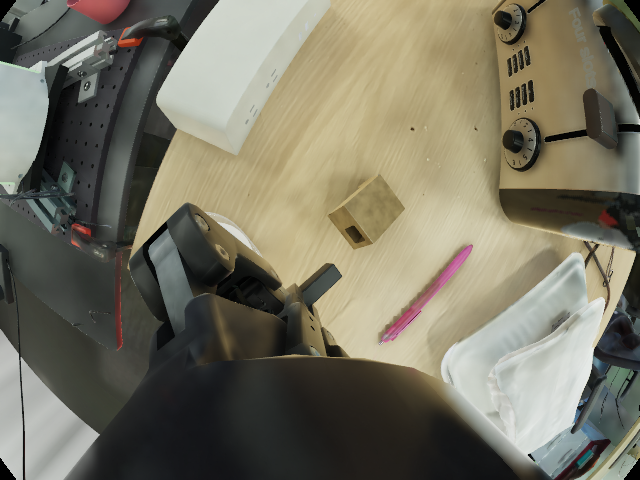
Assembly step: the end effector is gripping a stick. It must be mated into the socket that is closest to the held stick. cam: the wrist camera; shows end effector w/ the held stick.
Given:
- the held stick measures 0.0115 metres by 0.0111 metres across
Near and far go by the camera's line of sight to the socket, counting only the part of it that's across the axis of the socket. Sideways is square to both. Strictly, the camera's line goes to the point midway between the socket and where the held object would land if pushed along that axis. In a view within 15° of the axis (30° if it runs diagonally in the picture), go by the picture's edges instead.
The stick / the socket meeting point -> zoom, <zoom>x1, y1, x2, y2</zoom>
<zoom>280, 210, 390, 320</zoom>
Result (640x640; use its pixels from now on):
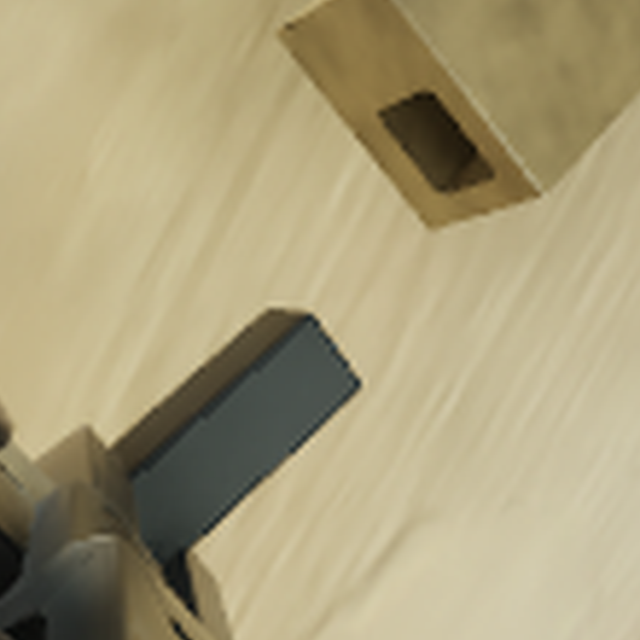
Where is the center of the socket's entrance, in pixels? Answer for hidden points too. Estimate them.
(435, 144)
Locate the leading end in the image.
(318, 344)
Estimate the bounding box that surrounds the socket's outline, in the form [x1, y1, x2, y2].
[373, 86, 499, 197]
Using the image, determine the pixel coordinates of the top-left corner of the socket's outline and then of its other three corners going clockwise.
(373, 112), (429, 86), (499, 177), (440, 197)
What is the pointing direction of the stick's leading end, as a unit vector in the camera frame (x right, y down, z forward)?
[0.71, -0.60, 0.35]
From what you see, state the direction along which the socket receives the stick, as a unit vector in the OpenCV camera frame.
[0.66, -0.60, 0.44]
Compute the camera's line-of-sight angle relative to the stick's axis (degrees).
71°
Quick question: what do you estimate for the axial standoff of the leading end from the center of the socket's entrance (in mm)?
29.6 mm
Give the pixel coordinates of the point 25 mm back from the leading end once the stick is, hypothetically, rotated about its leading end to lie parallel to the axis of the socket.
(165, 497)
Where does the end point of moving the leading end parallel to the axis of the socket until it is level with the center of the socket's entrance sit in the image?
(475, 183)
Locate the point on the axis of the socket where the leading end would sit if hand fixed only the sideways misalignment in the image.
(274, 301)
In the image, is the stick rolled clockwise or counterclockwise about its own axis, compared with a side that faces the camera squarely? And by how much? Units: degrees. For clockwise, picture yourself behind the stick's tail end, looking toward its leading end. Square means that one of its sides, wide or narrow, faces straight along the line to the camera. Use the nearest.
Clockwise, 22°
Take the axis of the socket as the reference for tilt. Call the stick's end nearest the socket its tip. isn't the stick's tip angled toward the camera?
yes
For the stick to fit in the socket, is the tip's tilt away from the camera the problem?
No
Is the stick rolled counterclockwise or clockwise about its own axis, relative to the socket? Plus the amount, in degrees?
Clockwise, 8°
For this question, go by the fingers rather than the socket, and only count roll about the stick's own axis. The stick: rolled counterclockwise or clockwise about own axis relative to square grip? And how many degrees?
Clockwise, 7°
